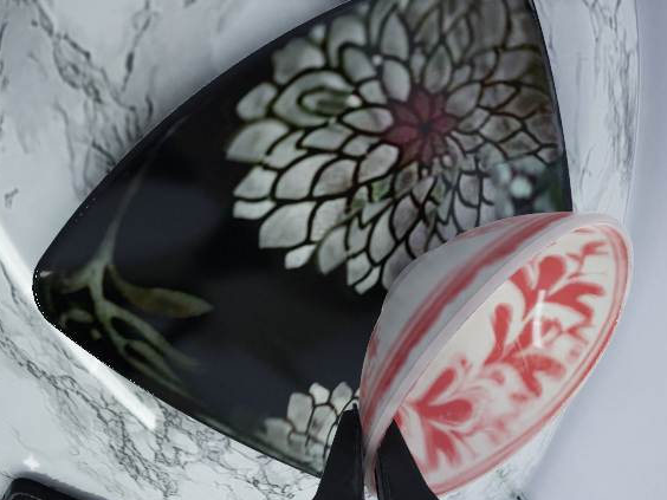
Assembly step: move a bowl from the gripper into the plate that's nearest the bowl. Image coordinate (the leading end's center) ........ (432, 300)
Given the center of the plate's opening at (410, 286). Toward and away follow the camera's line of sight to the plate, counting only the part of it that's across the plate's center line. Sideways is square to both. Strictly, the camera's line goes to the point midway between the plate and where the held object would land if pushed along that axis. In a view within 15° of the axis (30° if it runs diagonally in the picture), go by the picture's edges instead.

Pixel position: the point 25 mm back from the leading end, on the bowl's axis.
(470, 334)
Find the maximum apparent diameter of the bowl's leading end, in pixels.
119 px
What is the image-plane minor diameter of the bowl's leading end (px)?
77 px
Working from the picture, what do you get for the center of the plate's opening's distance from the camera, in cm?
13.8 cm
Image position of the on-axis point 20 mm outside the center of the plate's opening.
(440, 315)
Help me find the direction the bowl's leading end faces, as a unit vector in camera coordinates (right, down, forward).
[-0.42, -0.48, 0.77]
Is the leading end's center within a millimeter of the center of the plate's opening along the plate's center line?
Yes
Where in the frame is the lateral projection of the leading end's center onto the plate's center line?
(410, 287)
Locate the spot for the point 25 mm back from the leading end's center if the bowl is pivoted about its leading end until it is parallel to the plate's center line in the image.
(469, 335)
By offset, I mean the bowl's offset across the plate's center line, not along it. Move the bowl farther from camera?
No
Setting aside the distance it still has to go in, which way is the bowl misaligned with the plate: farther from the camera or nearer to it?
Farther
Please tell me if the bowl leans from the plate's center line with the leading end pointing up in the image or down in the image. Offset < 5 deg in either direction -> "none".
none
